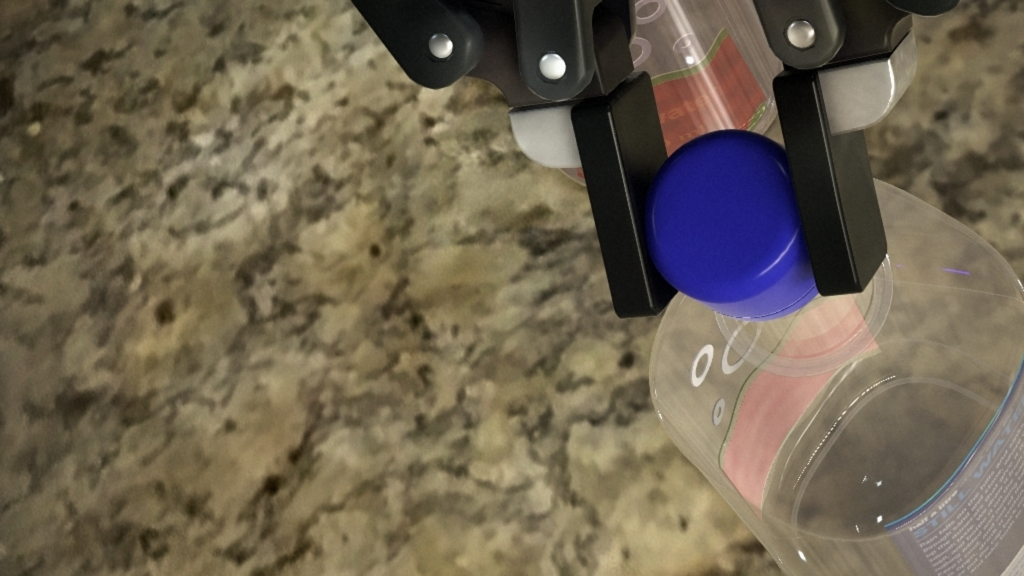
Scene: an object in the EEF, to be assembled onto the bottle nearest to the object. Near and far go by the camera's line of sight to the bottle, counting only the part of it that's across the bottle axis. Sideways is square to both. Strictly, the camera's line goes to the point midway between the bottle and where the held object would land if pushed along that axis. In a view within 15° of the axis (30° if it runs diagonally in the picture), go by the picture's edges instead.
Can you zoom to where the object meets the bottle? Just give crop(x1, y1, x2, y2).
crop(580, 30, 930, 380)
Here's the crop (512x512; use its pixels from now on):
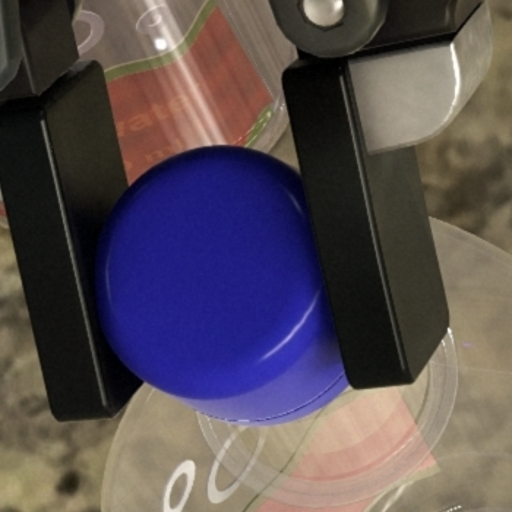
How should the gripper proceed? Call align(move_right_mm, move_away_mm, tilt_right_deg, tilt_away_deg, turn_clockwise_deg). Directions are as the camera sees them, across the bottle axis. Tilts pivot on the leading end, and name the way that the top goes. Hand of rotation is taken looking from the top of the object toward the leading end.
align(1.4, -2.6, 12, 4, 0)
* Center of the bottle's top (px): (290, 319)
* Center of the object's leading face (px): (264, 298)
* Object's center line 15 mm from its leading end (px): (218, 274)
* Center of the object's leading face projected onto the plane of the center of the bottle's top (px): (269, 307)
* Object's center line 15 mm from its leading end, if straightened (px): (236, 252)
